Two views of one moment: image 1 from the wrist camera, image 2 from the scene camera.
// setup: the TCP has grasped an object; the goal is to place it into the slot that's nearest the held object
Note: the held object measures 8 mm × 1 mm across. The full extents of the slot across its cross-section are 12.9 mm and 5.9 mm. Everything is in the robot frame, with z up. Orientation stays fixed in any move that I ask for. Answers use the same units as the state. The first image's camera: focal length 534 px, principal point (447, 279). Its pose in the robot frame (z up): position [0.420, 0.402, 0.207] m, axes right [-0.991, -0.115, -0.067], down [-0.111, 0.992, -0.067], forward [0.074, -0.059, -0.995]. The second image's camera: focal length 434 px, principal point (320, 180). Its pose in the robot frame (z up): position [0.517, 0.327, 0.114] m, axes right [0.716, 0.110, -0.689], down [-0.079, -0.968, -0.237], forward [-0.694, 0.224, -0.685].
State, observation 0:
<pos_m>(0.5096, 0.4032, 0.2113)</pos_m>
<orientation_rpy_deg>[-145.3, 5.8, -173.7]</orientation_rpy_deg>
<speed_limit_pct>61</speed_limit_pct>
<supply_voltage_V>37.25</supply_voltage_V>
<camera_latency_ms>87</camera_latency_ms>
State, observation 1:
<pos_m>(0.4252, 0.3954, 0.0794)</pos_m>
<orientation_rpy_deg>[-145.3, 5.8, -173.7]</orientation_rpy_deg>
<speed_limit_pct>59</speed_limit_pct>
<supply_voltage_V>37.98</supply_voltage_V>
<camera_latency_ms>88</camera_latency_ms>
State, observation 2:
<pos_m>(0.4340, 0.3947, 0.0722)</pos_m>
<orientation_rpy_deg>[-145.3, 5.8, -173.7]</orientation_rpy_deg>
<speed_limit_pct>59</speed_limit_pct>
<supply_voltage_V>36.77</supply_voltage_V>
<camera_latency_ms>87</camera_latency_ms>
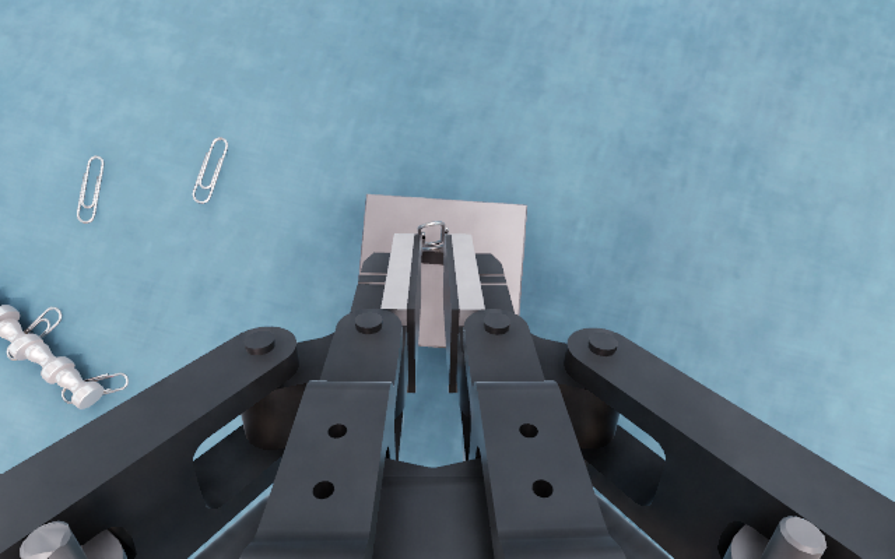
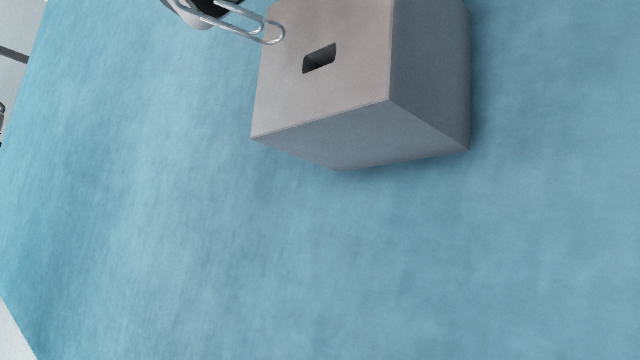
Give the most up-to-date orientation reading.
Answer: [-145.3, 5.8, -173.7]
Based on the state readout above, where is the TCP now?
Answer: (0.4340, 0.3947, 0.0722)
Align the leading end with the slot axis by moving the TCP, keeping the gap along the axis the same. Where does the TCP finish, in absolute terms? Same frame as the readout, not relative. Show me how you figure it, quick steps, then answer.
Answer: Now at (0.4340, 0.3947, 0.0722)
Move by (0.0005, 0.0003, 0.0000)
x: 0.4340 + 0.0005 = 0.4345
y: 0.3947 + 0.0003 = 0.3950
z: 0.0722 + 0.0000 = 0.0722
Final answer: (0.4345, 0.3950, 0.0722)
